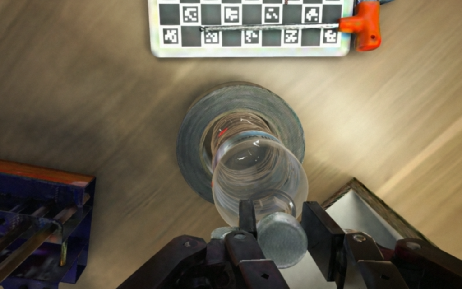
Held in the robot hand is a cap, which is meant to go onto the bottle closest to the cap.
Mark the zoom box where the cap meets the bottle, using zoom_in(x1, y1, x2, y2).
zoom_in(230, 170, 330, 270)
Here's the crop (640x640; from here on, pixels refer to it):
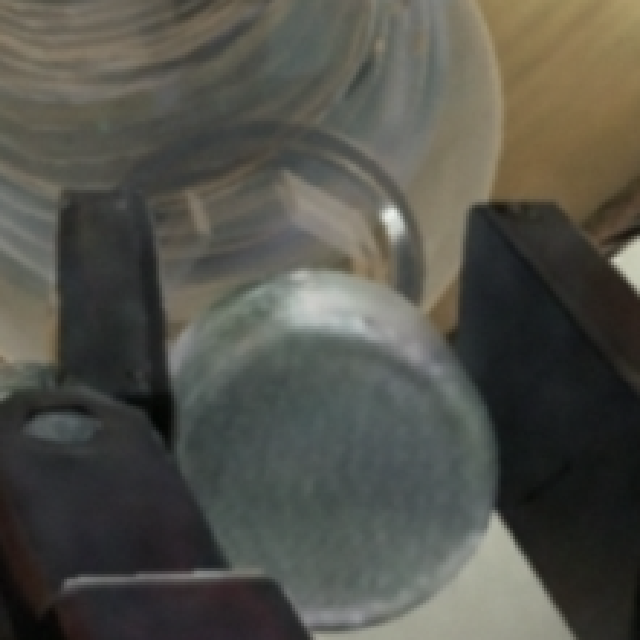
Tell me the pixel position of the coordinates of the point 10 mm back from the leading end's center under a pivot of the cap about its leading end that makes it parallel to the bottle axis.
(333, 491)
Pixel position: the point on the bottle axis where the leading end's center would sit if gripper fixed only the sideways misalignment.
(280, 357)
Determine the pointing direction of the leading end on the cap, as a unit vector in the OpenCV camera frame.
[-0.05, -0.22, 0.97]
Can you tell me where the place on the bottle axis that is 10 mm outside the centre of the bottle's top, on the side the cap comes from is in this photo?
(292, 389)
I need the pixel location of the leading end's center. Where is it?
(308, 420)
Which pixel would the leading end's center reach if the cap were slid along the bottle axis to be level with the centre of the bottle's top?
(296, 388)
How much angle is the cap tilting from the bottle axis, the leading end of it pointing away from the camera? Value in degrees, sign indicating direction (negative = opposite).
2
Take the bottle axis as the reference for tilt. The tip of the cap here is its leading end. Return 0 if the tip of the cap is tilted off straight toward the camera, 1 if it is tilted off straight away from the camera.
1
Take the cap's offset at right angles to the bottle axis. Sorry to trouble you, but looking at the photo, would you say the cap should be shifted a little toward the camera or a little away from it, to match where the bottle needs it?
toward
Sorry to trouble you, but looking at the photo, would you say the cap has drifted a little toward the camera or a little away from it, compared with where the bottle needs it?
away
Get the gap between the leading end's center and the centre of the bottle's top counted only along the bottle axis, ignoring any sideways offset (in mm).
5.1
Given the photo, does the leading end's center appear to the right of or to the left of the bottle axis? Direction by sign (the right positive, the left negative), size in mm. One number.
0.3
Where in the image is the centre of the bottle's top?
(269, 326)
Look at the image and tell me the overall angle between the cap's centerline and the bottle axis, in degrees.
2
